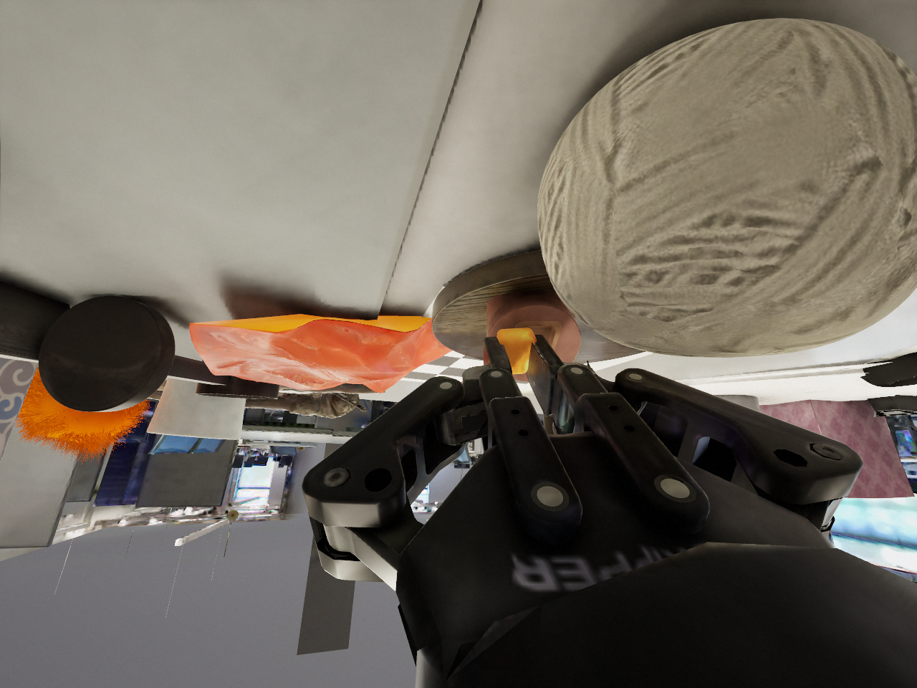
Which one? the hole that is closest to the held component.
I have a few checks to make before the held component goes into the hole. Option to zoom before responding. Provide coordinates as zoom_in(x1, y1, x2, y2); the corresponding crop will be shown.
zoom_in(440, 240, 600, 400)
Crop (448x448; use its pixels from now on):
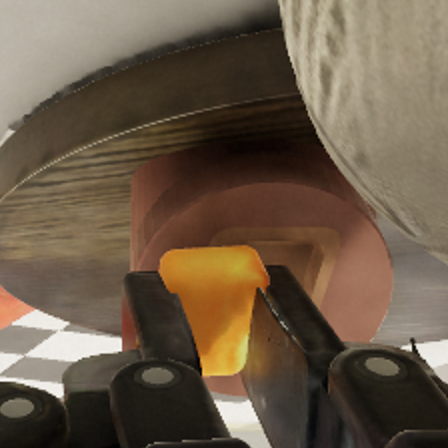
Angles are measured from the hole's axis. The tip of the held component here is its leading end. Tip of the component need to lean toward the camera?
No
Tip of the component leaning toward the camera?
Yes
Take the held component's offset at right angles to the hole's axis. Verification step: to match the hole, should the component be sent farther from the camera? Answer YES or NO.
YES
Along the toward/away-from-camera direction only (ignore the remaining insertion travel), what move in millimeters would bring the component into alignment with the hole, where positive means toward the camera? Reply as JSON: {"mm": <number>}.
{"mm": -9.9}
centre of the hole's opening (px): [261, 297]
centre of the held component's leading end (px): [199, 291]
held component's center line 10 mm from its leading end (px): [209, 328]
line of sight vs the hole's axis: 34 deg
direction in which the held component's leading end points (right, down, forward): [-0.04, -0.60, 0.80]
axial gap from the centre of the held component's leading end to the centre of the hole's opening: 9.2 mm
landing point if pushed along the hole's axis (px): [194, 264]
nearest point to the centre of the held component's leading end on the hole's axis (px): [268, 325]
